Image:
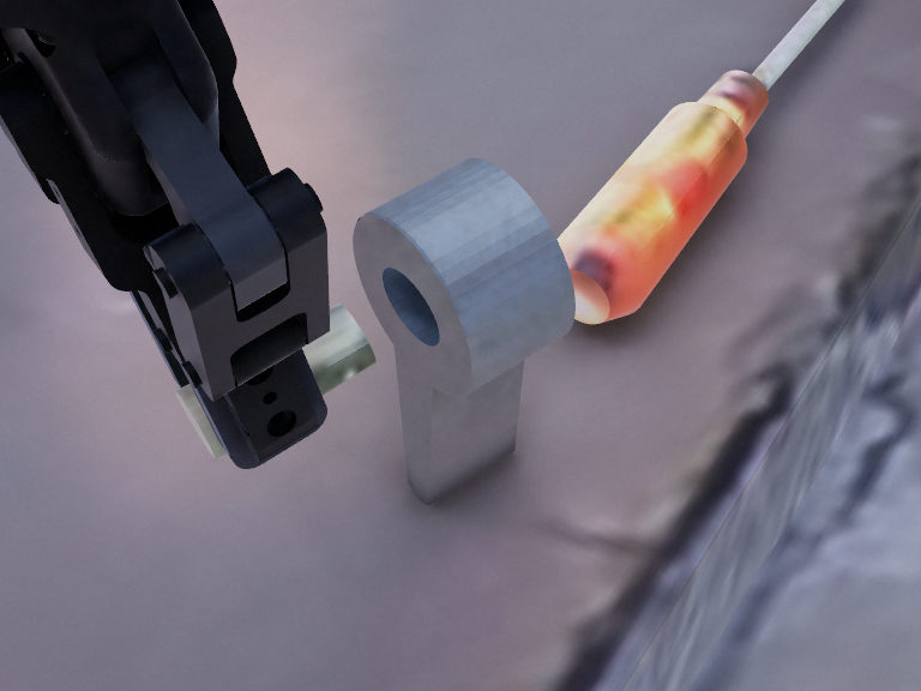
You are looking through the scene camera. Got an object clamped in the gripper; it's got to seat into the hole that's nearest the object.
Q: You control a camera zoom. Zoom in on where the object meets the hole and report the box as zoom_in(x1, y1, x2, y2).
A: zoom_in(120, 120, 560, 560)
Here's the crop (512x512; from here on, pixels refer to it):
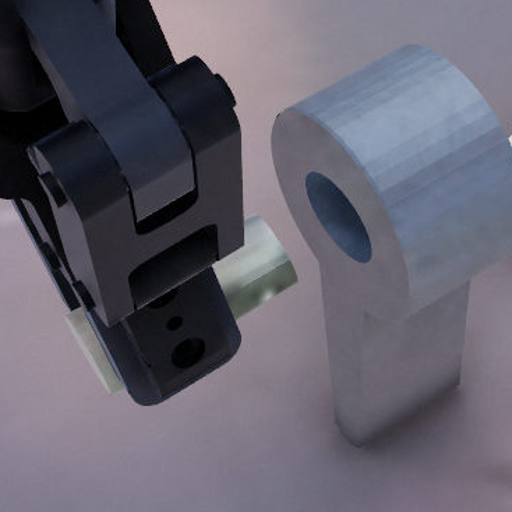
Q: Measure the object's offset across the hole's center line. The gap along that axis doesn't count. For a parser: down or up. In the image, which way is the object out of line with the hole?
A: up
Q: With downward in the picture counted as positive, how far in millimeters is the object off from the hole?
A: -1 mm
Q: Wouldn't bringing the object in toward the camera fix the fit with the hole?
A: No
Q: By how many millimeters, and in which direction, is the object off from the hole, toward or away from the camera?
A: 2 mm toward the camera
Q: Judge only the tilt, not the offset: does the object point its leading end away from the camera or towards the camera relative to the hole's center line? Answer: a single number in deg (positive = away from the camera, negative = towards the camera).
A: -10
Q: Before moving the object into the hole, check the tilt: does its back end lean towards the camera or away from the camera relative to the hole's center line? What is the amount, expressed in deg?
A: Away, 10°
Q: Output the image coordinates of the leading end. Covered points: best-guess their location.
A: (276,248)
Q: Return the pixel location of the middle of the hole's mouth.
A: (338,217)
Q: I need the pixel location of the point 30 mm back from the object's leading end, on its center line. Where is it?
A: (132,329)
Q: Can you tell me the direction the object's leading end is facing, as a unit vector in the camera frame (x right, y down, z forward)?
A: [0.85, -0.49, 0.21]
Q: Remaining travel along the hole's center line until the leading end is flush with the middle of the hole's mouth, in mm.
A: 14 mm
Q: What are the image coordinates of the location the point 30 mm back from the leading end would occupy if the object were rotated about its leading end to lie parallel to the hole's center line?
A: (136,327)
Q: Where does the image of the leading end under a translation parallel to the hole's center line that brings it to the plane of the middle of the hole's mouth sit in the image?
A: (339,212)
